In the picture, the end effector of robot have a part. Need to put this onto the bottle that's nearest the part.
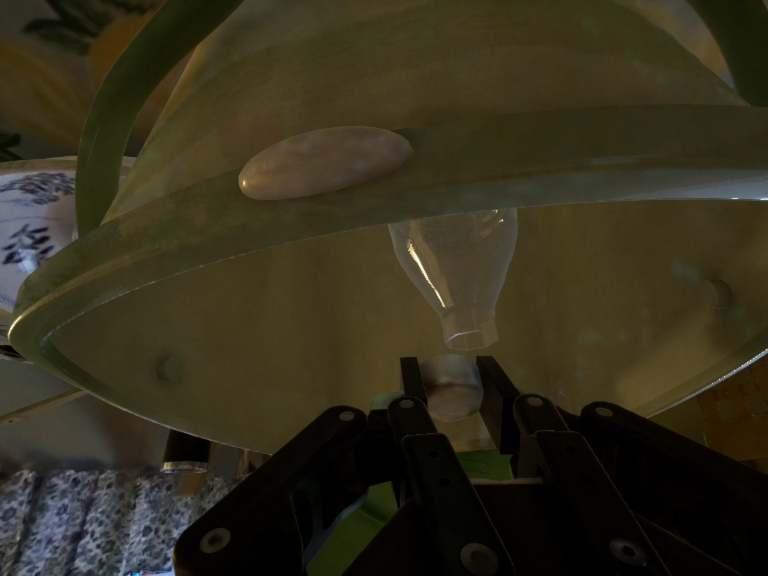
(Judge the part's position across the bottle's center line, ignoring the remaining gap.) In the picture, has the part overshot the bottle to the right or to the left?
It has overshot to the left.

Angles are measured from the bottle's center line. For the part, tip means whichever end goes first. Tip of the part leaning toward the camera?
No

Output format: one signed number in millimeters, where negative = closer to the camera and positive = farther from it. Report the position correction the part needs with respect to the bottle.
-4

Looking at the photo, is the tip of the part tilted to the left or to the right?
To the left.

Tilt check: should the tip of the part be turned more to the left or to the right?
right
